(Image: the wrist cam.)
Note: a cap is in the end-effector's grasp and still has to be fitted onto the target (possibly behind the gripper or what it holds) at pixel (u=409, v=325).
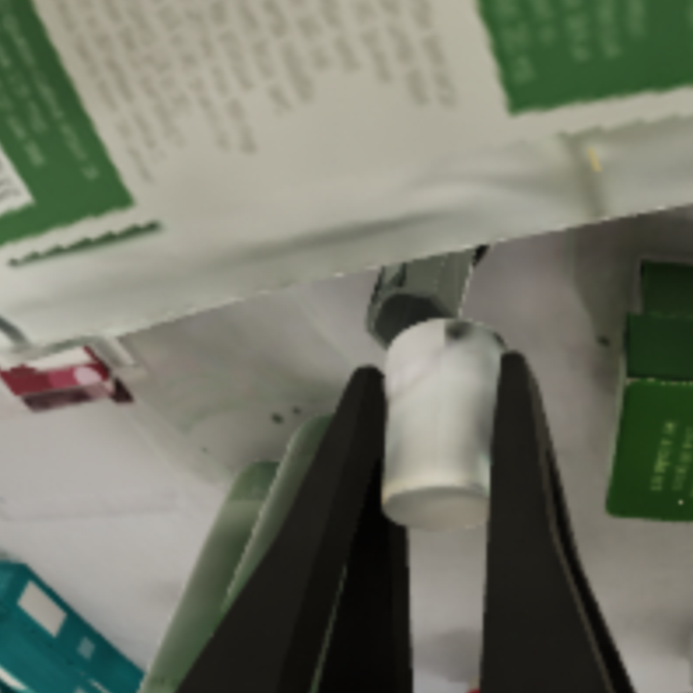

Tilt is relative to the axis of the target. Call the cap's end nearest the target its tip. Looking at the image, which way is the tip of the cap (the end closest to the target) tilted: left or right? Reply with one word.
left
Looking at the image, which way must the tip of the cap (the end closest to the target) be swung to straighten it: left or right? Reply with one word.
right
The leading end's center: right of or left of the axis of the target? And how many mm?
right, 7.9 mm
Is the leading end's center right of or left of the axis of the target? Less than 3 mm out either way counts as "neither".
right
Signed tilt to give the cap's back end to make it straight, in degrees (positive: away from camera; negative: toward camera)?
-10.8°
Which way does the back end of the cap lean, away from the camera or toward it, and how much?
Away from the camera, 10.8 degrees.
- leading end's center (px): [447, 354]
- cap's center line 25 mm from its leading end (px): [438, 483]
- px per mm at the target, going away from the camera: 4.2
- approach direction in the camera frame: [0.17, -0.64, 0.75]
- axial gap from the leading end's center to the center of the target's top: 6.0 mm
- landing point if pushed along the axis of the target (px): [453, 331]
